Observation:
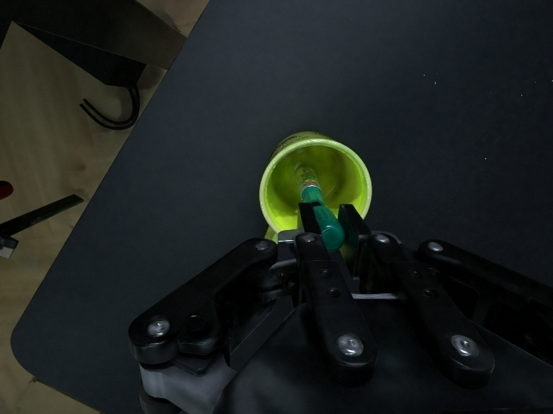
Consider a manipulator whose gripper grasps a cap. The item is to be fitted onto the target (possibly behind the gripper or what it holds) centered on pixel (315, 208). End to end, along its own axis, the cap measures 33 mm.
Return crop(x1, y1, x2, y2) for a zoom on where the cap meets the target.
crop(270, 160, 370, 260)
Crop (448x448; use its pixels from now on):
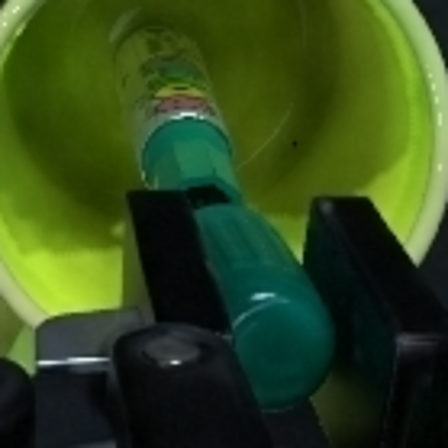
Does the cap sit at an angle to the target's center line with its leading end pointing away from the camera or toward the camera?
away
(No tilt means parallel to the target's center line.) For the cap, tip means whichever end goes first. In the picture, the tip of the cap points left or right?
left
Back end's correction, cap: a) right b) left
b
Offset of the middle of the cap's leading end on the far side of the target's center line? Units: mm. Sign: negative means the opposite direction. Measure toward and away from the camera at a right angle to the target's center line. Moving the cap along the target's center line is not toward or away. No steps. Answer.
-5
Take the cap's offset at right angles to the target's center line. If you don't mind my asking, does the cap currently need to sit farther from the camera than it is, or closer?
farther
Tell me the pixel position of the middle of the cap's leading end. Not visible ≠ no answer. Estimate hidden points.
(220, 270)
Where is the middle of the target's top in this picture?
(204, 215)
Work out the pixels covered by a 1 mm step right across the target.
6.6
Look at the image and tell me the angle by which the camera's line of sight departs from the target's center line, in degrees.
18
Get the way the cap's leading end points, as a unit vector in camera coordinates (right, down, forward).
[-0.03, -0.22, 0.97]
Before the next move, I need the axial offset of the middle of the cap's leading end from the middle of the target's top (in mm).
37
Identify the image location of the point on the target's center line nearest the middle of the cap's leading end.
(231, 302)
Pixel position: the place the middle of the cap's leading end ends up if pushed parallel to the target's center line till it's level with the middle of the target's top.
(194, 188)
